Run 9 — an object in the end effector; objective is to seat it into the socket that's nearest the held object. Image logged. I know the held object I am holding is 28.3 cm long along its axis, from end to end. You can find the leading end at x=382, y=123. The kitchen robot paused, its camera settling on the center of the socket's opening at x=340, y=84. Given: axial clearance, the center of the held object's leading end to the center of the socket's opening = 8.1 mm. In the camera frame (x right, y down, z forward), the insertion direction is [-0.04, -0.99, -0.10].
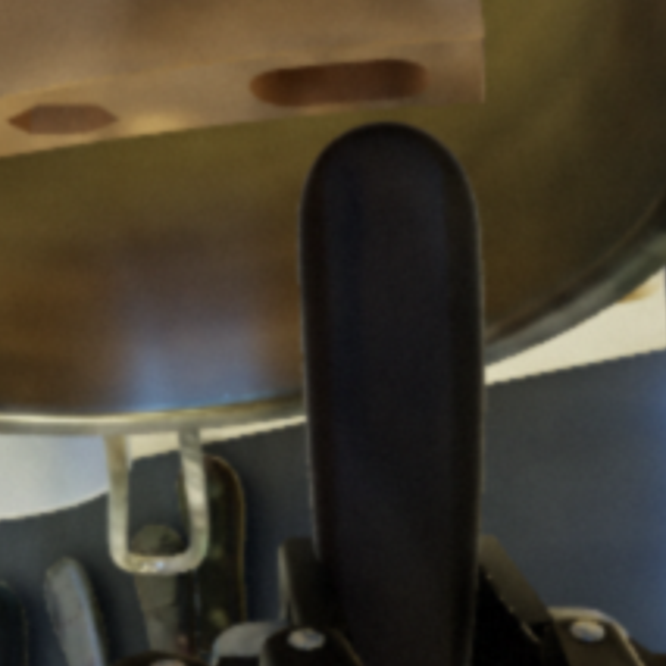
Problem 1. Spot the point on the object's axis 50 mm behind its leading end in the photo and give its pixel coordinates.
x=396, y=423
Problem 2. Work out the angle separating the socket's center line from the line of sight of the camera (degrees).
71°
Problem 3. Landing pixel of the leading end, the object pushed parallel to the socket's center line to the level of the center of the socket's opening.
x=379, y=78
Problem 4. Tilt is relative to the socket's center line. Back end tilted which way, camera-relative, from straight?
Away from the camera.
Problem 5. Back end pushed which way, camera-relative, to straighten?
Toward the camera.
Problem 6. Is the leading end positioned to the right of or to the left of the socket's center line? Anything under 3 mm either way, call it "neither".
Right
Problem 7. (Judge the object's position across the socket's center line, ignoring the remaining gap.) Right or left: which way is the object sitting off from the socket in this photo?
right
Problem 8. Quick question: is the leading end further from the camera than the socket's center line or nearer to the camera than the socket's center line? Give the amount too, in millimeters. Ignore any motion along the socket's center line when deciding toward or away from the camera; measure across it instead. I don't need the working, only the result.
Nearer, 2.2 mm
